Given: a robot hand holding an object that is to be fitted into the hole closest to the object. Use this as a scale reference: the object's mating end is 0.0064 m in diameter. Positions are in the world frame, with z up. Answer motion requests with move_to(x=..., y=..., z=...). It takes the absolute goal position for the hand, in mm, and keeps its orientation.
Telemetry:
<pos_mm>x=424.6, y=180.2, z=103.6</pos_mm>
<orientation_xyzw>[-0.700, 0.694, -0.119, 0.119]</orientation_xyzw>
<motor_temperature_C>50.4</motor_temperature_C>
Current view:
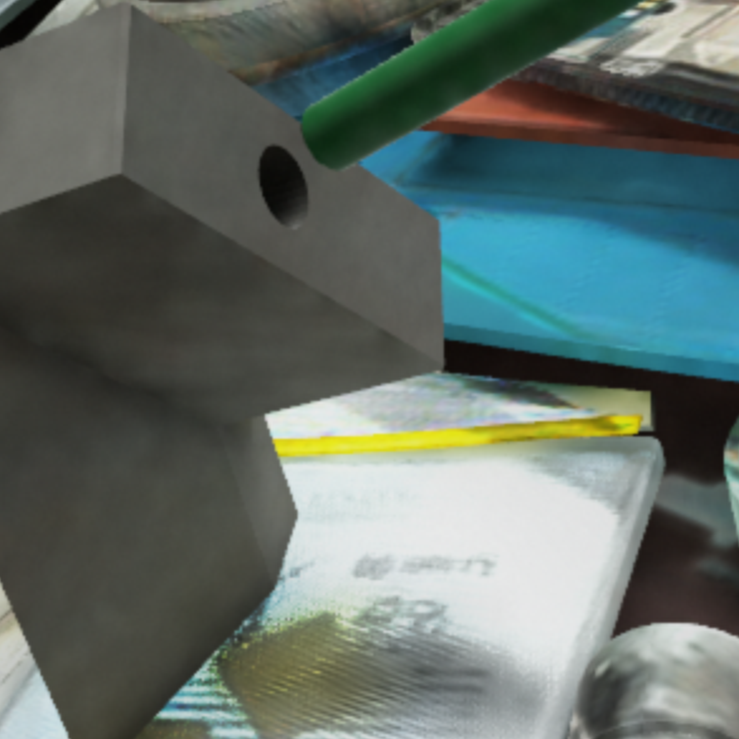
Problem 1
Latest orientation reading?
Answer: [-0.700, 0.694, -0.119, 0.119]
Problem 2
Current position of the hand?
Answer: x=424.6, y=180.2, z=103.6
